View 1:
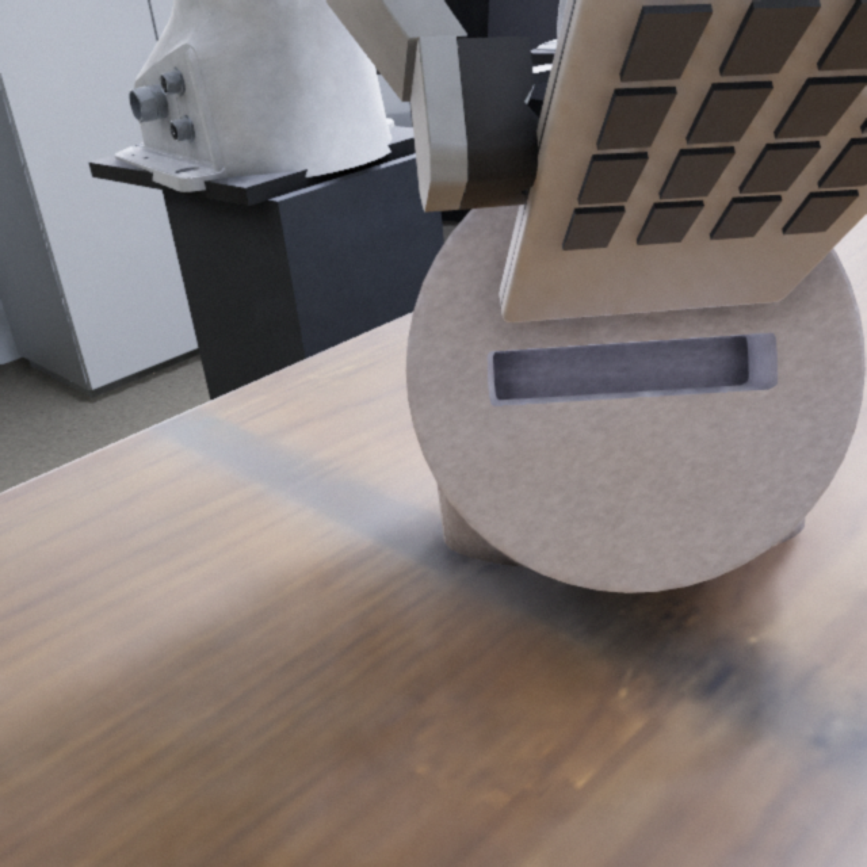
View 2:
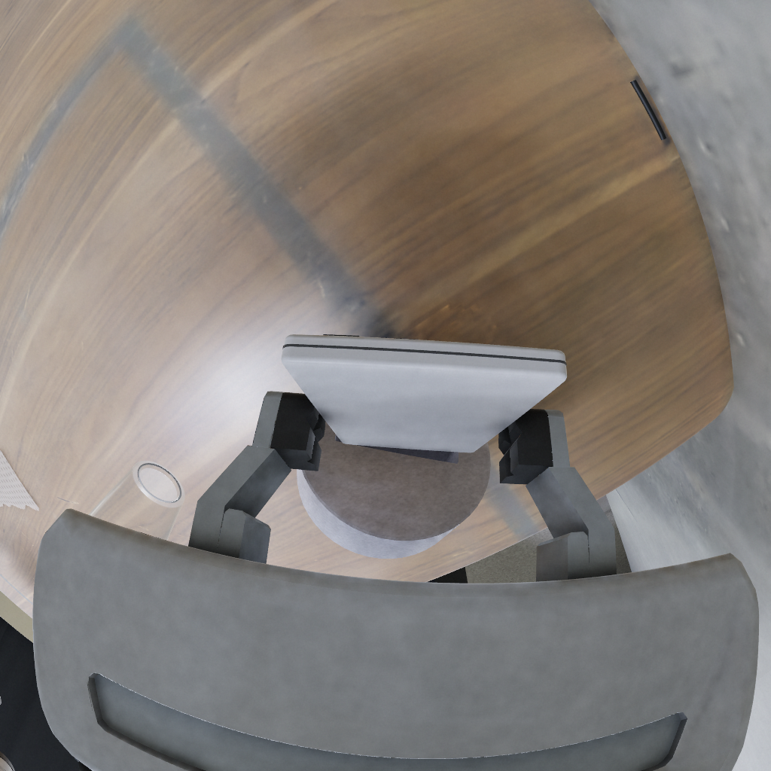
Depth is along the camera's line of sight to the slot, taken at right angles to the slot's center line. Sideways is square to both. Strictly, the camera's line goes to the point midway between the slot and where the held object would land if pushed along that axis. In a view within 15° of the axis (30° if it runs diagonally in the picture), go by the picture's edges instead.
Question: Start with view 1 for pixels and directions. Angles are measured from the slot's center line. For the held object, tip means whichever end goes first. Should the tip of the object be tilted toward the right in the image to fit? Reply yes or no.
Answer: yes
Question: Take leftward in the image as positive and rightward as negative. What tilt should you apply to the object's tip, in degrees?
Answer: -8°
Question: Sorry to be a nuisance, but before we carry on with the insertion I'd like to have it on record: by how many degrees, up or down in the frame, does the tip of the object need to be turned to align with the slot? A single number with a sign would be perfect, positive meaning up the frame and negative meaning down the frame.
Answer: +21°
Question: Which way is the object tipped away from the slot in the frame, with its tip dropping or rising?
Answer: dropping
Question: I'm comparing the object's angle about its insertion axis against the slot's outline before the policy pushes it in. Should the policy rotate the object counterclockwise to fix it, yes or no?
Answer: No.
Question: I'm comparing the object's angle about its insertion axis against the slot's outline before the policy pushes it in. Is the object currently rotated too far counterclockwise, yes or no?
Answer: Yes.
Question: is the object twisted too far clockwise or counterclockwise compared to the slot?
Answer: counterclockwise
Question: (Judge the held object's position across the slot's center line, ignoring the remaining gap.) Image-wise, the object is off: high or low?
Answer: High
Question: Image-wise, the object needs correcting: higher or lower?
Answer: Lower
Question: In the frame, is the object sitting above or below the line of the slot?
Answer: Above
